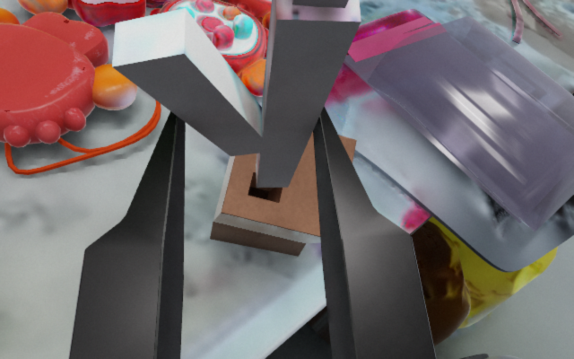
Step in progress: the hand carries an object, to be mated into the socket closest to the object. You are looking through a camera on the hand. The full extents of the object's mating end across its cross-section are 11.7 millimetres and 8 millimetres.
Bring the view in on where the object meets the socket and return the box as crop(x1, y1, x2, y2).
crop(210, 130, 350, 270)
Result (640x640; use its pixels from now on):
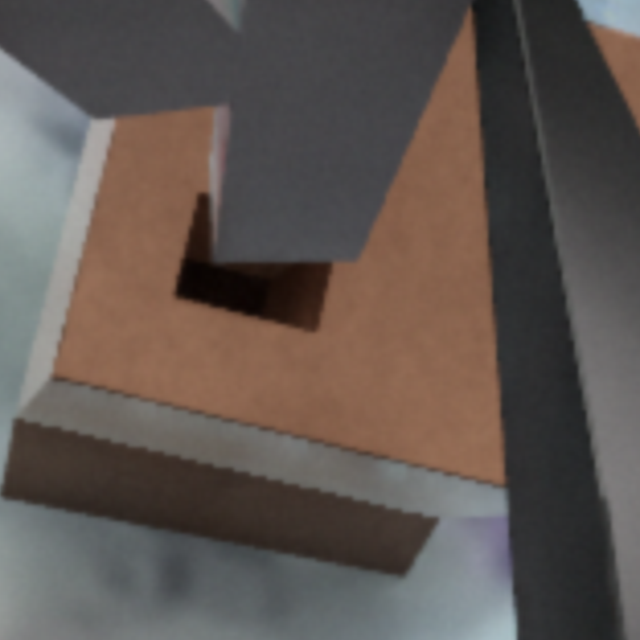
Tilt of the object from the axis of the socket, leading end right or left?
Right
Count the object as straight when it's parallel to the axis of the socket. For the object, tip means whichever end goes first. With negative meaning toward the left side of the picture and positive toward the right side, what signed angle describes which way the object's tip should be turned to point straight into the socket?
-7°
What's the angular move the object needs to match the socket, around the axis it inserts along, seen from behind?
14 degrees clockwise
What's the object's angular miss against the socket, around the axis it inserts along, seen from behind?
14 degrees counterclockwise
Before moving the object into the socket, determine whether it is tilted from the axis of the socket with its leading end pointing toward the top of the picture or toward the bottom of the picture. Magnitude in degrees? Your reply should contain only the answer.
Down, 5 degrees
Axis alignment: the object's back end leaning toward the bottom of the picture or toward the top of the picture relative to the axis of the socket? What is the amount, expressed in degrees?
Up, 5 degrees
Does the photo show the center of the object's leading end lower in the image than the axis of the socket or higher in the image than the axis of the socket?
Lower
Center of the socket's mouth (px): [258, 262]
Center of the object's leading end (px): [283, 211]
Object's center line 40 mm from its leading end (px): [344, 24]
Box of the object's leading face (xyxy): [210, 160, 357, 263]
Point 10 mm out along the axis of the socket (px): [279, 245]
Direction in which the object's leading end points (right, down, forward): [-0.12, 0.25, 0.96]
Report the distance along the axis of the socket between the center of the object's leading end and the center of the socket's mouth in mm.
Unclear from nearly end-on: roughly 23 to 41 mm. A side view would help.
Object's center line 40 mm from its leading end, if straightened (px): [428, 83]
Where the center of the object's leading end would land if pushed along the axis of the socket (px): [214, 272]
